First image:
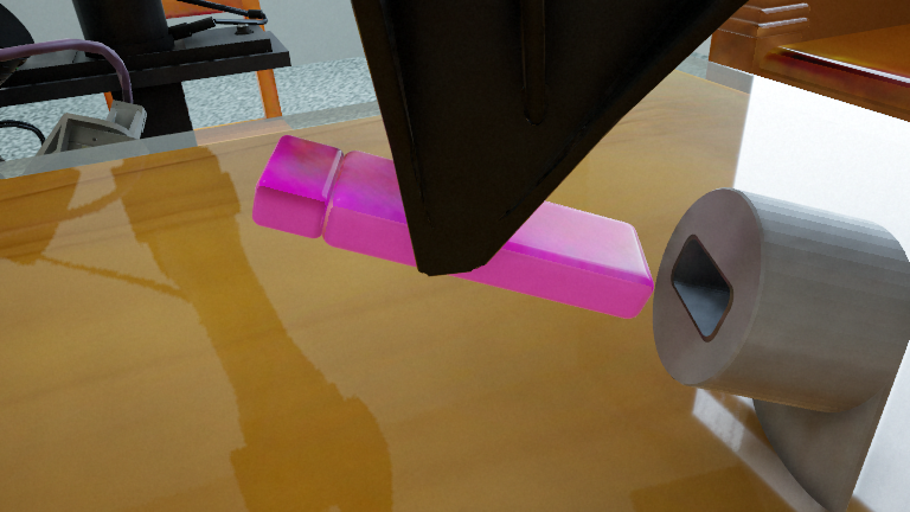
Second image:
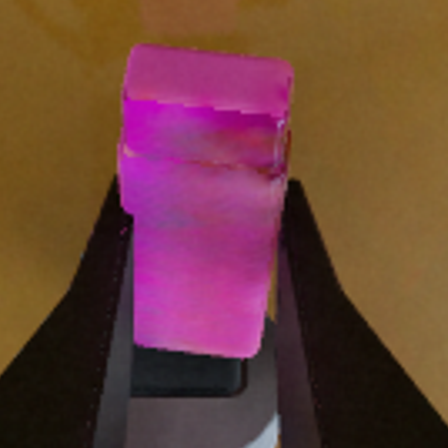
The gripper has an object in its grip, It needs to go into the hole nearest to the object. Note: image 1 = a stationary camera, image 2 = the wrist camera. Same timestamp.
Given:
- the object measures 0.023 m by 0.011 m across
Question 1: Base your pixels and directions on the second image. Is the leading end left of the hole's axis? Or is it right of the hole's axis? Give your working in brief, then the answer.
Leading end at (195, 329), hole at (176, 365)
Gap along the axis ≈ 12.0 mm
Pushed straight in, it lands at (195, 357)
Its miss has a component of 18.6 px right
Scale that way ≈ 5.4 px/mm
Offset = 18.6 / 5.4 = 3.4 mm
So: right
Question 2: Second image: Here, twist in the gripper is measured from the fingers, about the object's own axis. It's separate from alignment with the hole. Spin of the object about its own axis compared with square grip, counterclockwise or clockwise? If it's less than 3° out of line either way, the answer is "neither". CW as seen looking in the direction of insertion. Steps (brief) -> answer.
Across its leading end, its midline runs from (134, 321) to (258, 337)
Square in the fingers, that would run from (133, 328) to (258, 330)
So it's rolled about 6° clockwise
So: clockwise
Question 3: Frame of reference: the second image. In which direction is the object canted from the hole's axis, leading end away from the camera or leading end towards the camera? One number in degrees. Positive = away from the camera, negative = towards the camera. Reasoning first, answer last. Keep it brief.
If it were straight, the object would be seen about 26° from end-on
It's seen about 24° from end-on
Its tail end leans 26 - 24 = 2° towards the camera, so its leading end points away from the camera
So: 2
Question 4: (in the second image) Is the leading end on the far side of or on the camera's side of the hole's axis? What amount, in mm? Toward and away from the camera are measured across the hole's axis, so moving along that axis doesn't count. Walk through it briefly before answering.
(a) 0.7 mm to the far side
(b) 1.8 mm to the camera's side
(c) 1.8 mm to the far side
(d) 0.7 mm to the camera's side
The second image: leading end at (195, 329), hole at (176, 365)
The first image: leading end at (638, 272), hole at (699, 285)
Let g be the gap along the axis, d the offset away from the second image's camera, and s the offset to the right in the second image
s ≈ 3.5 mm
In the second image it looks 6.5 mm out along the axis: 0.41 g + 0.91 d - 0.02 s = 6.5
In the first image it looks 12.4 mm out along the axis: 0.88 g + 0.23 d + 0.42 s = 12.4
Solving: g = 11.9 mm, d = 1.8 mm
So: c
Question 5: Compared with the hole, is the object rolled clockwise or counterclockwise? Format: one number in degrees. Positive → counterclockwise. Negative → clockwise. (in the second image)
-8
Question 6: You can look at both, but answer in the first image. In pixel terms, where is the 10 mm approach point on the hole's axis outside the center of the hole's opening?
(654, 275)
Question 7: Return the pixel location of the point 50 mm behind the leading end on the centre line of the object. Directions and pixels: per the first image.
(409, 213)
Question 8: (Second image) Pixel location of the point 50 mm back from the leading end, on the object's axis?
(203, 191)
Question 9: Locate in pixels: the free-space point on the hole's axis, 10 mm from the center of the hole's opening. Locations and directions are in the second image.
(176, 343)
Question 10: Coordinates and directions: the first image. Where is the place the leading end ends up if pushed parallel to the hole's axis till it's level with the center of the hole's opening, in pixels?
(690, 283)
